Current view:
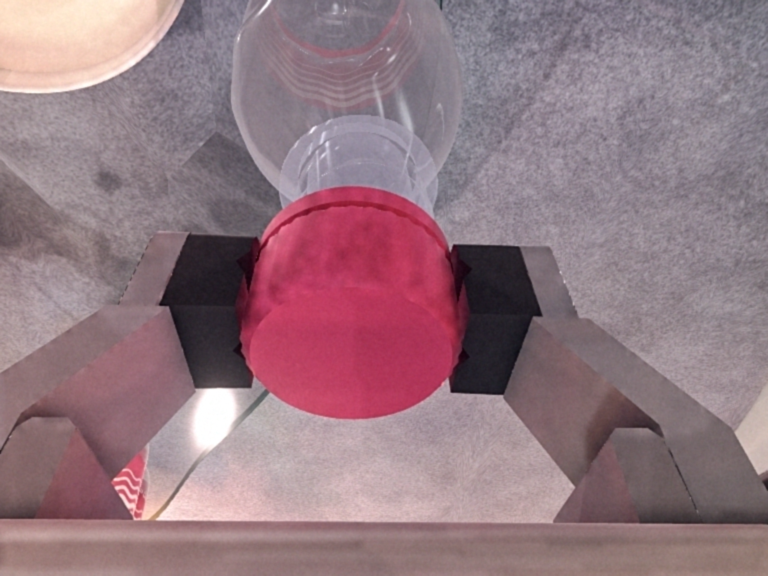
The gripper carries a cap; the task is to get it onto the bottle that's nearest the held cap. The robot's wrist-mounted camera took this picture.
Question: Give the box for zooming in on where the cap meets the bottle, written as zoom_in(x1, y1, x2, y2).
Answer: zoom_in(160, 70, 510, 420)
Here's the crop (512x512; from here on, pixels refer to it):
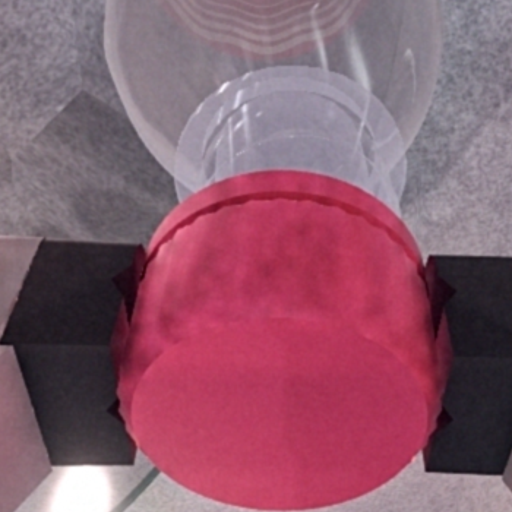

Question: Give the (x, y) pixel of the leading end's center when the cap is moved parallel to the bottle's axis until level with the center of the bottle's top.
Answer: (280, 228)

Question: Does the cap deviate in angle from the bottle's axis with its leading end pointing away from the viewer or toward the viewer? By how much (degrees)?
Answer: 2 degrees away

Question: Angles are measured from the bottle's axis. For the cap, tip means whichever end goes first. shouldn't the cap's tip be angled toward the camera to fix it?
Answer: yes

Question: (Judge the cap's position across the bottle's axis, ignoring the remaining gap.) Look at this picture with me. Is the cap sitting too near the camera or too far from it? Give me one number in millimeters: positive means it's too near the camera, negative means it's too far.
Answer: +4.4 mm

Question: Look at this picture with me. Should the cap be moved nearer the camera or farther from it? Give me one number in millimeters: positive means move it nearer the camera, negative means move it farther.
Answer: -4.4 mm

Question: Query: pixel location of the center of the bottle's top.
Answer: (300, 254)

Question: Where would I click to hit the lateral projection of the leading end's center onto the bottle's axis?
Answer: (307, 318)

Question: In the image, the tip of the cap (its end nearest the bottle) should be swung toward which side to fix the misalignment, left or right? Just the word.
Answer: left

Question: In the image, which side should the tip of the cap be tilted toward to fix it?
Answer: Left

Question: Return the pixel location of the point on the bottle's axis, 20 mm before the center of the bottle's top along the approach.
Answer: (313, 370)

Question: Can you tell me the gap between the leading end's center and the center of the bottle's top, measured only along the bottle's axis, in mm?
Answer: 11.8

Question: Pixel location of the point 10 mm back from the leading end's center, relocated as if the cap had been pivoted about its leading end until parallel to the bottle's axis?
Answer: (290, 357)

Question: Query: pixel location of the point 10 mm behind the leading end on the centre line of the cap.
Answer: (283, 355)

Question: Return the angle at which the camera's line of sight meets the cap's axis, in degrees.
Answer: 40

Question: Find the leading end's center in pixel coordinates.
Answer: (285, 292)

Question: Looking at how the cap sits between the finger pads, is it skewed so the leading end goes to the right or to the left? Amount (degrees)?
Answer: 0 degrees

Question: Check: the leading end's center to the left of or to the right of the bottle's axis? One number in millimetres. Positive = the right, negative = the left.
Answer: -2.2

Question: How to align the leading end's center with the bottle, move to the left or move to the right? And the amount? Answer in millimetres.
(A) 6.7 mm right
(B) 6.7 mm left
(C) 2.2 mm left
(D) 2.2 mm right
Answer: D

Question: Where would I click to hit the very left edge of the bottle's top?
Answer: (198, 264)

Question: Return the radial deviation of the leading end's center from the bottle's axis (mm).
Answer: 4.9
